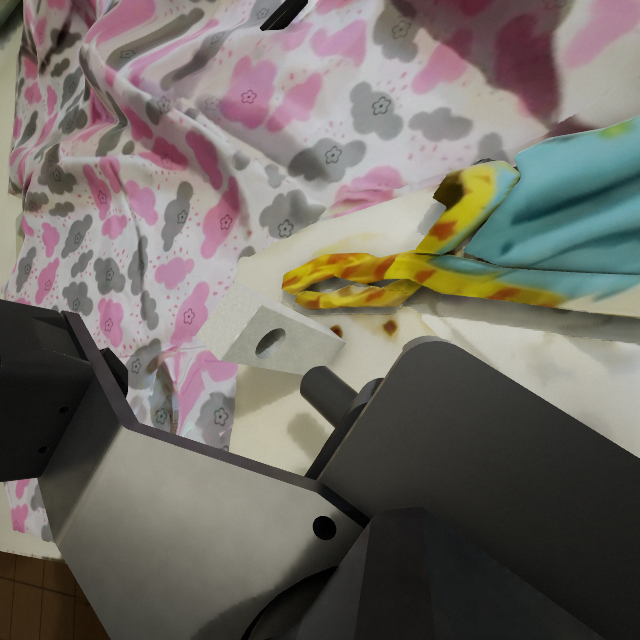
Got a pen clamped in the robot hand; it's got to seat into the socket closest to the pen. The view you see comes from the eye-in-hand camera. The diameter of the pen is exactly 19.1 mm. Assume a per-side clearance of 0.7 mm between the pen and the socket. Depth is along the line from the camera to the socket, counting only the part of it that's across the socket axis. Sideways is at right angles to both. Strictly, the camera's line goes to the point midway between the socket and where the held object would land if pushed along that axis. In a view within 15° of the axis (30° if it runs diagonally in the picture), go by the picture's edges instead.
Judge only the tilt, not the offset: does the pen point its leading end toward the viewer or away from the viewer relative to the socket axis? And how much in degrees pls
7° away
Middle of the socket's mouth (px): [270, 343]
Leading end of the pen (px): [310, 378]
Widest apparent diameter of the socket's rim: 38 px
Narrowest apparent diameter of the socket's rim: 19 px
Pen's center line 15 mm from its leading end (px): [331, 396]
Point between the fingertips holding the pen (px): [407, 461]
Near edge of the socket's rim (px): [263, 336]
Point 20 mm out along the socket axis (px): [294, 366]
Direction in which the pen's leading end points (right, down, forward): [-0.67, -0.50, 0.56]
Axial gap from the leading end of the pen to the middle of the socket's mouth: 31 mm
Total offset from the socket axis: 2 mm
